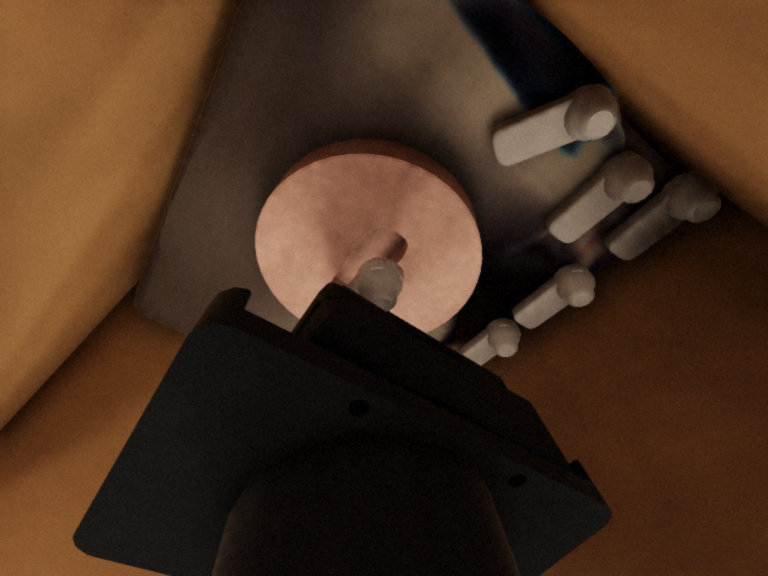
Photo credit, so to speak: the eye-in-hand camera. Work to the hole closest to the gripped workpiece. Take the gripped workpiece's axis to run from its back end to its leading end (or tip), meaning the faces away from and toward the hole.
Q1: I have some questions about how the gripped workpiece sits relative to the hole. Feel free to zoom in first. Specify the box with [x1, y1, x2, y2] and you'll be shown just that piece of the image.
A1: [280, 140, 470, 330]
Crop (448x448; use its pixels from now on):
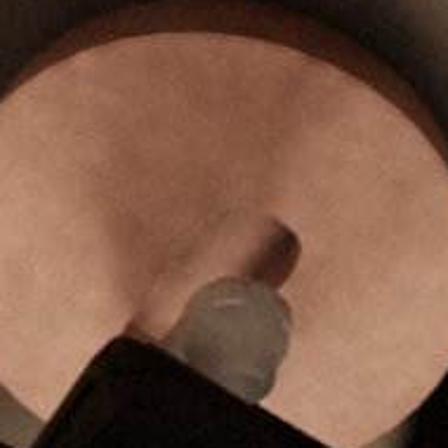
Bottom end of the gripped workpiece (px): [194, 356]
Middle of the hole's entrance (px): [205, 297]
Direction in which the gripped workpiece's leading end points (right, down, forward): [-0.03, -0.72, 0.69]
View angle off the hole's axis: 36 degrees
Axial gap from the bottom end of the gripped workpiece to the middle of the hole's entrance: 0.0192 m
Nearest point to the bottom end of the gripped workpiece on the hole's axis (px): [195, 356]
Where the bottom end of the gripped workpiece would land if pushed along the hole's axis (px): [204, 297]
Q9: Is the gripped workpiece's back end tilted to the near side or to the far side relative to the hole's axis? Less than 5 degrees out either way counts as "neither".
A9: Far side
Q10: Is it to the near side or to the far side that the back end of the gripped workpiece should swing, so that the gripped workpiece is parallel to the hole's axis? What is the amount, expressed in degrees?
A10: Near side, 6 degrees
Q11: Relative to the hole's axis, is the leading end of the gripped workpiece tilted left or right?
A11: Left
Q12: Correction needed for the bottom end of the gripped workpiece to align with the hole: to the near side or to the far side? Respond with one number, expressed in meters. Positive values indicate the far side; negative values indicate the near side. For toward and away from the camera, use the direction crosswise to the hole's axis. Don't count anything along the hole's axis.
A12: -0.0001
